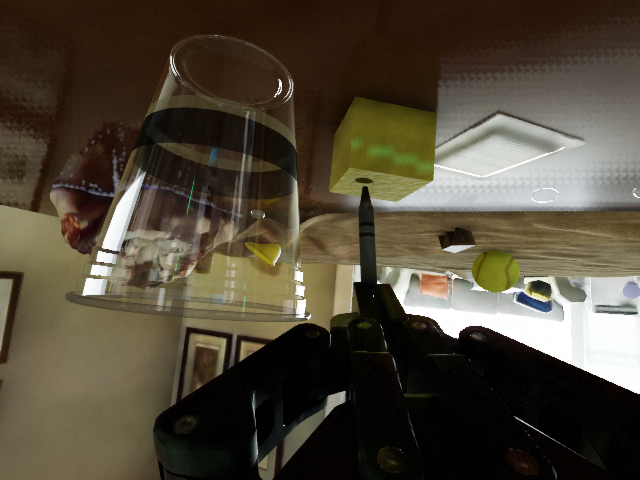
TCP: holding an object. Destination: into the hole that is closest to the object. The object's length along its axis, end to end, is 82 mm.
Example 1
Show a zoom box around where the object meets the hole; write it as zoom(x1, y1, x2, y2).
zoom(330, 150, 430, 250)
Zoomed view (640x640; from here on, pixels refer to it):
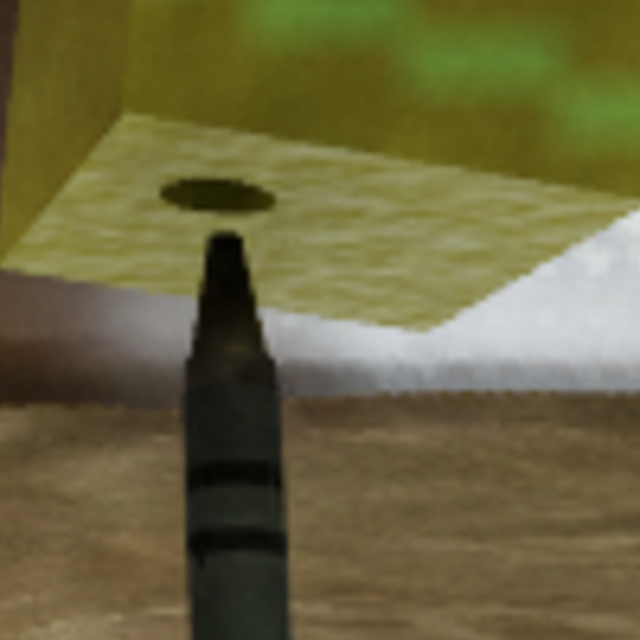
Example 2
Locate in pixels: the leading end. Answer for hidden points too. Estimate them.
(224, 231)
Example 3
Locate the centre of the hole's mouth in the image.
(218, 197)
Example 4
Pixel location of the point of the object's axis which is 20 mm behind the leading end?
(233, 454)
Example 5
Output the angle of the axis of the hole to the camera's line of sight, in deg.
71°
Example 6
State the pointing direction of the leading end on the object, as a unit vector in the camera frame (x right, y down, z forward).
[0.00, -0.95, 0.30]
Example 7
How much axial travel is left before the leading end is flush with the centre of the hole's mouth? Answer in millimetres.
2.4 mm
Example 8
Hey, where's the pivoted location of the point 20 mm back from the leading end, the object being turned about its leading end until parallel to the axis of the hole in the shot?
(205, 464)
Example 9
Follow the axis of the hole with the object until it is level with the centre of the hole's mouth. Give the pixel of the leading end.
(226, 204)
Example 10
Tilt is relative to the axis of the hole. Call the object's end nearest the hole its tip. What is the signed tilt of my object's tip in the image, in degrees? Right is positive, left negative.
-6°
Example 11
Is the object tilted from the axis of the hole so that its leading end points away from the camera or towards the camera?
away
